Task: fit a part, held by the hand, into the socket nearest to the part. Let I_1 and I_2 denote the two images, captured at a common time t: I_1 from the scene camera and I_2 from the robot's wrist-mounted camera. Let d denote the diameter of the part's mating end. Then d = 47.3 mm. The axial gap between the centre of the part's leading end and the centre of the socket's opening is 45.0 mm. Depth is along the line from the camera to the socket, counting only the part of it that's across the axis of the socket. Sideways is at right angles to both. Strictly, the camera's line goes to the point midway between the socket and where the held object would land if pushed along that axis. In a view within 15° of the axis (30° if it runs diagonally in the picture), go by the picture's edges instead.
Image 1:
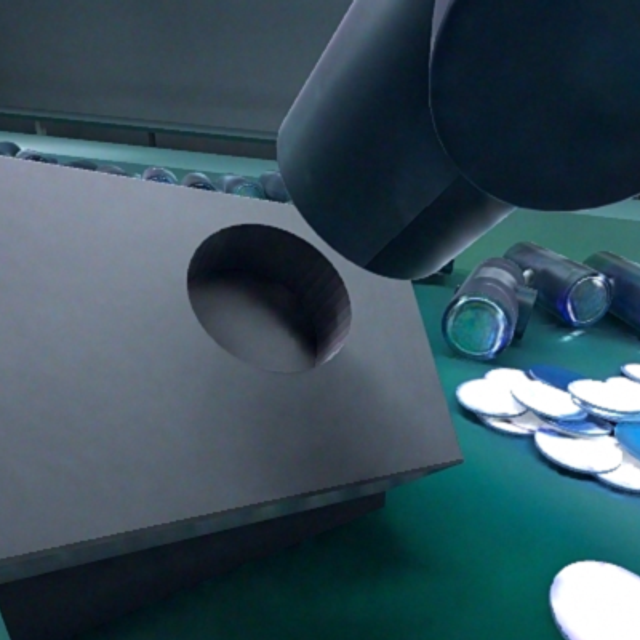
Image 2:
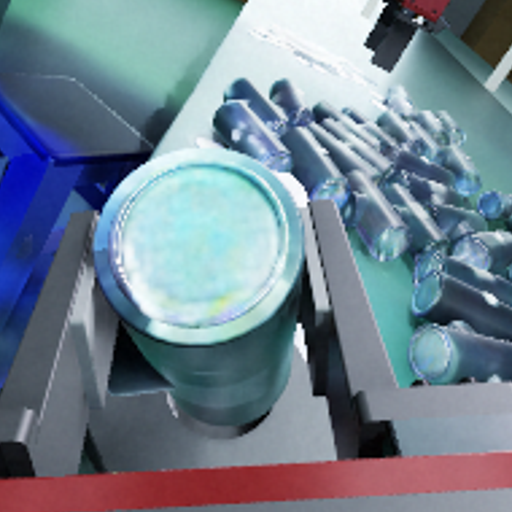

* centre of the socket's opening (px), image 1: (276, 294)
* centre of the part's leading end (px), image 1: (370, 194)
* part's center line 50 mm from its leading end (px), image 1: (536, 6)
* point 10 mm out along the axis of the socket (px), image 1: (289, 276)
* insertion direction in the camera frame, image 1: [-0.55, 0.41, 0.73]
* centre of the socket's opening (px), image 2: (222, 377)
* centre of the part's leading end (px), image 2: (226, 356)
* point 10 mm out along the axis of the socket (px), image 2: (220, 371)
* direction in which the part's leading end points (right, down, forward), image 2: [0.04, 0.53, 0.85]
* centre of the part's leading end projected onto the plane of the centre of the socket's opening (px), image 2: (234, 389)
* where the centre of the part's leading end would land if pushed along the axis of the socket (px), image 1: (296, 288)

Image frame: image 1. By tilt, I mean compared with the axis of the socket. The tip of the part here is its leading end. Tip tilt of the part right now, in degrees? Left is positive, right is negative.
+3.0°

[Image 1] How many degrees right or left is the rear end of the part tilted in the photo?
3.0° right.

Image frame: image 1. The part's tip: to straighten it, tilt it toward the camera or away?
Away, by 1.6°.

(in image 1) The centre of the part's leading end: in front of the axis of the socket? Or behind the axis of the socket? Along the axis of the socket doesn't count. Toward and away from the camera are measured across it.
behind

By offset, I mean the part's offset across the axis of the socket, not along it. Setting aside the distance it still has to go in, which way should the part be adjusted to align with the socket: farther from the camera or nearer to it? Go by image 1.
Nearer

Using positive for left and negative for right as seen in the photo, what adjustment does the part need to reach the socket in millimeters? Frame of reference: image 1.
+3.6 mm

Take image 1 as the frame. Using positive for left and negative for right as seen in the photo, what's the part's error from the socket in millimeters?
-3.6 mm

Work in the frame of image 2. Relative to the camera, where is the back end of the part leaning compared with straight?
Toward the camera

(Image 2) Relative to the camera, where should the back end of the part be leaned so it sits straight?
Away from the camera

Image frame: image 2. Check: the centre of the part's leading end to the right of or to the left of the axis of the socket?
right
